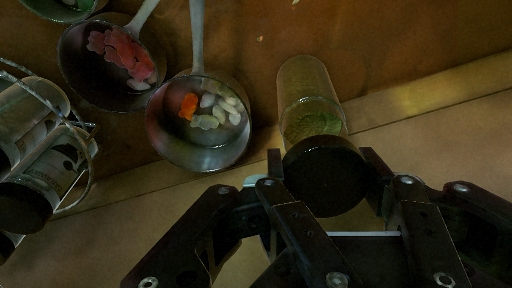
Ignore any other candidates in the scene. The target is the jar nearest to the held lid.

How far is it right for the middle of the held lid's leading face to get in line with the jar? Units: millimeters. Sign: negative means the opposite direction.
0
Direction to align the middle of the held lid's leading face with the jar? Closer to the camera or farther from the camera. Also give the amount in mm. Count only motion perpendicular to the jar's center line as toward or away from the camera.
0 mm
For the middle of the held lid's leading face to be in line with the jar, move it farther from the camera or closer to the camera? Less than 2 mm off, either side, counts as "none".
none
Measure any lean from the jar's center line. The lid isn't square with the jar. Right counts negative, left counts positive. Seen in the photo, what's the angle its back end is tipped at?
-3°
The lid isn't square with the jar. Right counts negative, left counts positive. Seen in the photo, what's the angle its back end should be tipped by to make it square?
3°
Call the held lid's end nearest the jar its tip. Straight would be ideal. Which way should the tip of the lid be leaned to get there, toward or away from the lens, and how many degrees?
Toward the lens, 9°
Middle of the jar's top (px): [312, 127]
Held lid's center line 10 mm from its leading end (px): [324, 182]
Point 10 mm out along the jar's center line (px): [314, 136]
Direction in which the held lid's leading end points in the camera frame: [0.02, -0.47, 0.88]
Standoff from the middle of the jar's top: 43 mm
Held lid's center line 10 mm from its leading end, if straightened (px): [324, 184]
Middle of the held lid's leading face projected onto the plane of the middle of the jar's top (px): [311, 127]
